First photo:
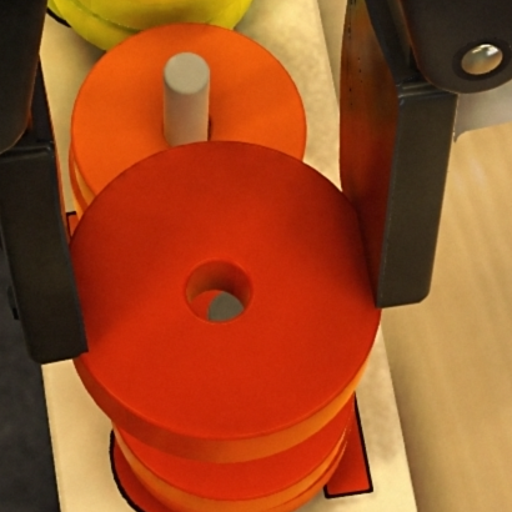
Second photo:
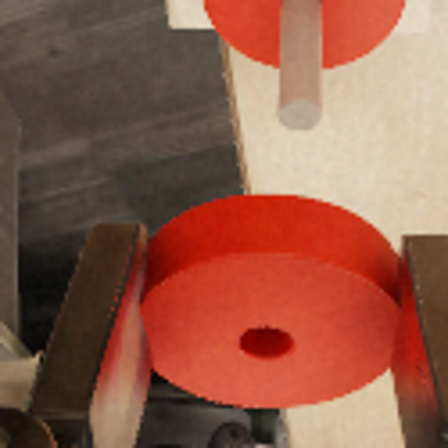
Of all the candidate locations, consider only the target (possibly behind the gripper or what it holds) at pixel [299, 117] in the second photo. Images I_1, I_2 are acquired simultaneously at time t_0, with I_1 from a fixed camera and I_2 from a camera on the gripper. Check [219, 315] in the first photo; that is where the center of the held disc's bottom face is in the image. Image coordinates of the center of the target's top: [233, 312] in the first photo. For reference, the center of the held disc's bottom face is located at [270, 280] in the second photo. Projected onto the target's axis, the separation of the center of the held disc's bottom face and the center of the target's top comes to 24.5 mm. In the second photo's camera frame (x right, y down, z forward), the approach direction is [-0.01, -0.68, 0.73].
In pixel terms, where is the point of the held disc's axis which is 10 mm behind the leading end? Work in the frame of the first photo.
[222, 285]
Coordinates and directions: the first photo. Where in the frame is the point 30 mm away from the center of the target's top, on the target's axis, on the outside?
[241, 229]
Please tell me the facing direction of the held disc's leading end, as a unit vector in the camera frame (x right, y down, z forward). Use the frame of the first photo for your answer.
[0.01, 0.35, 0.94]
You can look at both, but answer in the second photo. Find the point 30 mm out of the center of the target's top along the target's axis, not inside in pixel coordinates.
[299, 277]
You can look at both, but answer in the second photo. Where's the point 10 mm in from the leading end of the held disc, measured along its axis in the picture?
[269, 339]
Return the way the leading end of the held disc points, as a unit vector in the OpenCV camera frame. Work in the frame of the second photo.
[-0.02, -0.67, 0.75]
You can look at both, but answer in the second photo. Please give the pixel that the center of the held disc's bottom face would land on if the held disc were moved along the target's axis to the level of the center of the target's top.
[274, 154]
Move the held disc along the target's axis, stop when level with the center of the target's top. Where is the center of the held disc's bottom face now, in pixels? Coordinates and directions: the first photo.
[214, 375]
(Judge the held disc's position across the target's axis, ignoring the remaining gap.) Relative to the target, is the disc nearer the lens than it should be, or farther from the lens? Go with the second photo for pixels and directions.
Farther
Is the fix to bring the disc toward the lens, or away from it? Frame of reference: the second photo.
Toward the lens, 8.3 mm.
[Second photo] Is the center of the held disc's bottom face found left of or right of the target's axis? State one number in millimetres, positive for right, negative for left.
-3.8
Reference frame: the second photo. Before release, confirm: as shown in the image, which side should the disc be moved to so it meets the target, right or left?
Right
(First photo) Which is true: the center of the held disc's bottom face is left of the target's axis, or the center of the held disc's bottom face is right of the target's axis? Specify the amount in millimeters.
Left, 1.7 mm
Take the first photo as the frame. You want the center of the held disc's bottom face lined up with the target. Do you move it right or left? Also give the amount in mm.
Right, 1.7 mm
